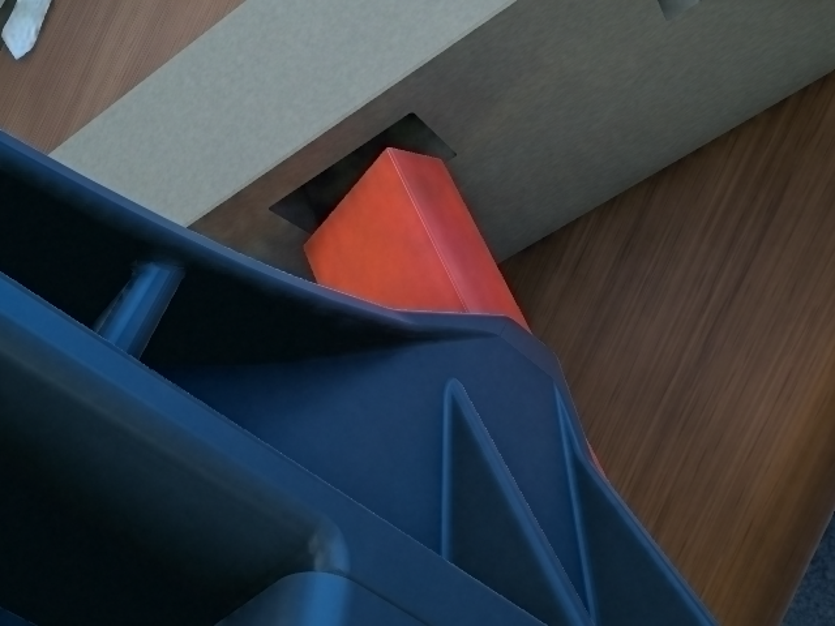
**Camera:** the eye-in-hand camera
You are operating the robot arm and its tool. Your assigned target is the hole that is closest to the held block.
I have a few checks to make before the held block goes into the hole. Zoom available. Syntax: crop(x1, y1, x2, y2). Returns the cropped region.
crop(190, 0, 520, 330)
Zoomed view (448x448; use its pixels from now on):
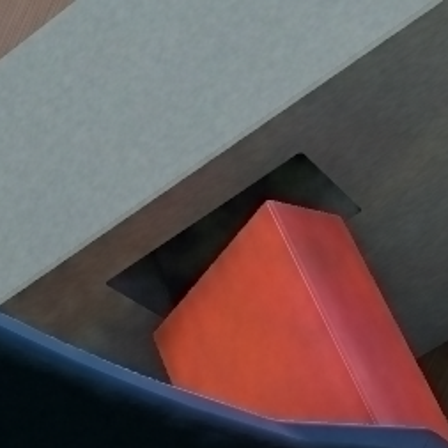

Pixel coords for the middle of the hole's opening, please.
[235, 246]

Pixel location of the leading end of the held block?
[243, 275]

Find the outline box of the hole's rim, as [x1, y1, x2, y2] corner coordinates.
[103, 151, 362, 327]

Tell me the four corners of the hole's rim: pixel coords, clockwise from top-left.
[103, 283], [301, 151], [362, 210], [178, 327]

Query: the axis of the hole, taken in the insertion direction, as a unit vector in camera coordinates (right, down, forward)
[-0.31, -0.84, 0.44]

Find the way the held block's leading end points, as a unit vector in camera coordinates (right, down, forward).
[-0.38, -0.83, 0.42]

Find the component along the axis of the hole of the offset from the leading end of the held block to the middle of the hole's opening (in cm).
0.52 cm

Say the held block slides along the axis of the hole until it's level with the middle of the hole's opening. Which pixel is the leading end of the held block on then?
[232, 246]

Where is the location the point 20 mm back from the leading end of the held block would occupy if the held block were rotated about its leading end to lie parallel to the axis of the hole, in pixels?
[288, 398]

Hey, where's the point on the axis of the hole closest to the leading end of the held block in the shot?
[246, 275]

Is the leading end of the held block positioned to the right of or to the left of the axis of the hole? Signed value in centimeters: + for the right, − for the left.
-0.03

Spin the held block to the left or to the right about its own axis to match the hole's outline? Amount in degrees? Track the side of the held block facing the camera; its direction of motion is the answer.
right, 20°

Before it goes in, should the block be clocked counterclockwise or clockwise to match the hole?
clockwise

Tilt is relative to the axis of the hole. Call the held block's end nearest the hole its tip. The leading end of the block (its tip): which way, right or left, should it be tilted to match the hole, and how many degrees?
Right, 4°

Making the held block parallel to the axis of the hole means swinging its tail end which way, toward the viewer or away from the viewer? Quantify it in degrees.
toward, 1°
